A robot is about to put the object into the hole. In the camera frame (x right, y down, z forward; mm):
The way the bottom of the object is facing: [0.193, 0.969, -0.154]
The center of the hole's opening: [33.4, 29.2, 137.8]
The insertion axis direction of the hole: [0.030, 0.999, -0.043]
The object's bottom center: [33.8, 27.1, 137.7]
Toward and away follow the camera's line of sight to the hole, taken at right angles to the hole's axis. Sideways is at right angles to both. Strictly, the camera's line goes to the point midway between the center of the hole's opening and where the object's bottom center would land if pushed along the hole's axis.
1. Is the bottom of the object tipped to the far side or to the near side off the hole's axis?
near side

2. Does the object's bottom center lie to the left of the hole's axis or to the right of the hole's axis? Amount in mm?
0.5 mm right

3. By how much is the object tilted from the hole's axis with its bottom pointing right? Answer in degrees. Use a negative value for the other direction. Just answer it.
11
